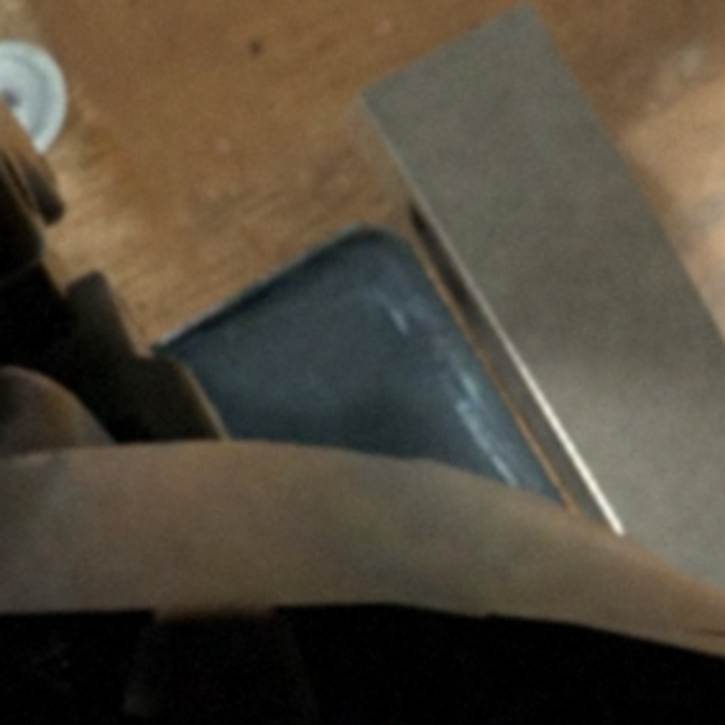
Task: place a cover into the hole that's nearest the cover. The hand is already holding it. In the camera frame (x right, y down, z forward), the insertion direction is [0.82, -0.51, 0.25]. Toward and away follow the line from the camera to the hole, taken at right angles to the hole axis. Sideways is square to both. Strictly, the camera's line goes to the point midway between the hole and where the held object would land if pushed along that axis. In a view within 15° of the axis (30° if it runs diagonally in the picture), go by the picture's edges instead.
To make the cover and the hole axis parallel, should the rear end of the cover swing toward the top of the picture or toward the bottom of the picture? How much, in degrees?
0 degrees
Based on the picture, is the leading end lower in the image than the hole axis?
no
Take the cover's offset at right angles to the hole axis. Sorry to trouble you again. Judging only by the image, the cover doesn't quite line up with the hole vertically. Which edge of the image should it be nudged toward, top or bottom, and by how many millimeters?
Bottom, 4 mm
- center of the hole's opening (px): (533, 417)
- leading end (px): (505, 406)
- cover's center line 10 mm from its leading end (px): (456, 439)
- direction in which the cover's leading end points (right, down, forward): [0.83, -0.51, 0.25]
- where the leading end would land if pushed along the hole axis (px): (523, 395)
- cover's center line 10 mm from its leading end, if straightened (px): (456, 439)
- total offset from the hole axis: 5 mm
